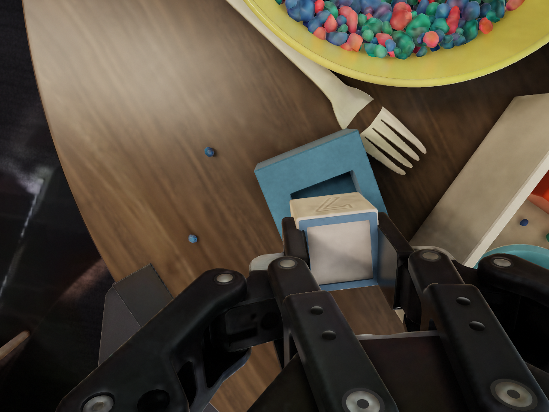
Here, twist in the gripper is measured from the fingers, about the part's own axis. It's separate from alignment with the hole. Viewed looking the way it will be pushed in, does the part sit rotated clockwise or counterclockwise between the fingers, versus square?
counterclockwise
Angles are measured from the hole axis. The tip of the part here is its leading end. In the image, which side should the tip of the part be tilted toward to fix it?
Right
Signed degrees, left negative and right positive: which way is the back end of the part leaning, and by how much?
+3°
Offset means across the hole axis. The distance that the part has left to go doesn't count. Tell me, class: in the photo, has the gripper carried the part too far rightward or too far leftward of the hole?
It has carried it too far leftward.
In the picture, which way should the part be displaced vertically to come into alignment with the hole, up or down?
Up
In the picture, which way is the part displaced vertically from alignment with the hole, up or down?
Down
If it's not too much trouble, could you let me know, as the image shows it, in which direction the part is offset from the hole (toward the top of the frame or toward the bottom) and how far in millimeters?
Toward the bottom of the frame, 1 mm
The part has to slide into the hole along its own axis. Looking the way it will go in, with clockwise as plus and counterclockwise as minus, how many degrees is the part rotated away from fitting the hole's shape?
+15°
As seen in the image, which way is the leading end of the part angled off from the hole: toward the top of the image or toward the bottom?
top
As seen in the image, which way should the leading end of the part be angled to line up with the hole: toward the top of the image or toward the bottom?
bottom
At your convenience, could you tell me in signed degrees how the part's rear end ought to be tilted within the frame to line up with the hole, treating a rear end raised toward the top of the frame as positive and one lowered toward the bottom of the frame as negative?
+3°
